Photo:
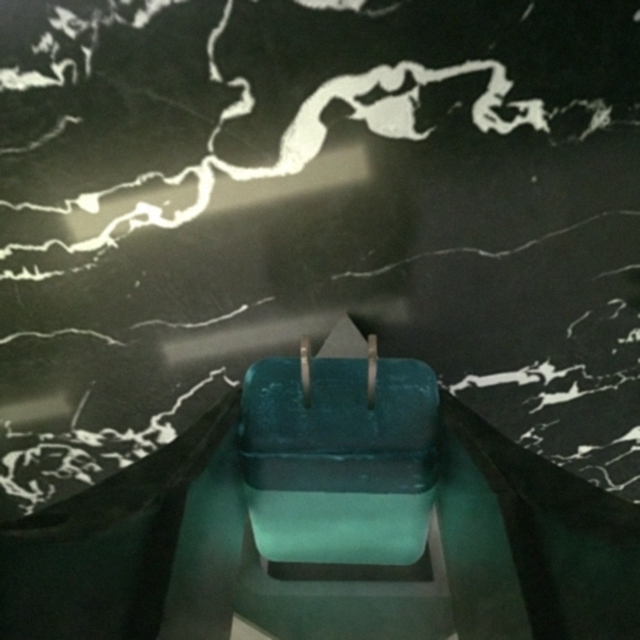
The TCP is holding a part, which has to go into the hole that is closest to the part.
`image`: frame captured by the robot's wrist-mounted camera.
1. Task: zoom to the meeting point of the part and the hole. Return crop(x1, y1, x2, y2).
crop(160, 230, 550, 620)
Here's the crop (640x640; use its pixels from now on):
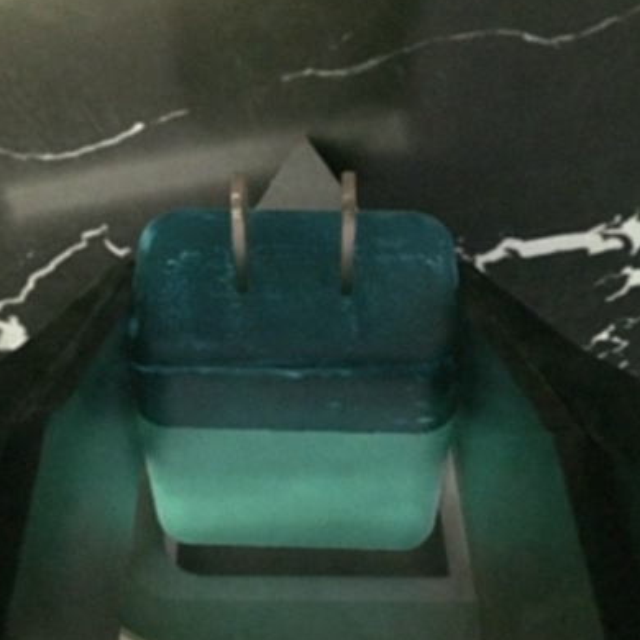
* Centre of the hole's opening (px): (316, 481)
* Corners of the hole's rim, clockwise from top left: (175, 399), (451, 400), (481, 577), (160, 575)
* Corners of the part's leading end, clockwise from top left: (178, 406), (419, 411), (430, 555), (160, 547)
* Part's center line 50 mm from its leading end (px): (294, 249)
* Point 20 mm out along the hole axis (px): (321, 398)
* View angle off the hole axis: 34°
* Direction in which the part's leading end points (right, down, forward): [0.03, 0.75, 0.66]
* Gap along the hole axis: 1.5 mm
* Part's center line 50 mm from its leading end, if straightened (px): (305, 236)
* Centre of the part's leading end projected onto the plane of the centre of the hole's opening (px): (296, 482)

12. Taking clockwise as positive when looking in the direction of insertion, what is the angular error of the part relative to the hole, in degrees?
2°

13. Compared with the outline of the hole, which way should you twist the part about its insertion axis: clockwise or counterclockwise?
Twist it counterclockwise.

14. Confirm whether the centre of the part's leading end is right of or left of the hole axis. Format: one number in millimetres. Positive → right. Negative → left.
-3.1

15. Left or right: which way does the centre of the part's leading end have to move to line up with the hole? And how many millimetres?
Right, 3.1 mm

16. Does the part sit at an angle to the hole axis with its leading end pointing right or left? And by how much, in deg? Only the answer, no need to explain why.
Right, 2°

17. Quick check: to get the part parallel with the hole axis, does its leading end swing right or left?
Left

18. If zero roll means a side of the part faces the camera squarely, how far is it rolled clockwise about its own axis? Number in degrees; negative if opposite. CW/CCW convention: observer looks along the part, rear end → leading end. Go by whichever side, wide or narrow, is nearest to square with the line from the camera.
2

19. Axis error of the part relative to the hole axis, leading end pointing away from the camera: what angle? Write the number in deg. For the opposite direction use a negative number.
3
